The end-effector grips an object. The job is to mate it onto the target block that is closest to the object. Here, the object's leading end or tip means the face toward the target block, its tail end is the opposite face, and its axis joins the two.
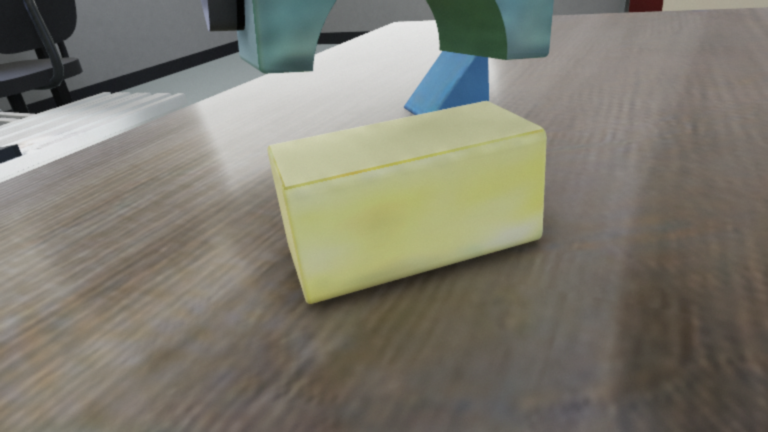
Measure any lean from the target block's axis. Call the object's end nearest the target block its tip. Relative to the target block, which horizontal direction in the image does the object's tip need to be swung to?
Right

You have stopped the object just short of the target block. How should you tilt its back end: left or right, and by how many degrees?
Left, 5°

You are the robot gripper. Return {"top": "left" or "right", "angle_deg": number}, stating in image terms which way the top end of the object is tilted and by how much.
{"top": "right", "angle_deg": 5}

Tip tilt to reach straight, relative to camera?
6° away from the camera.
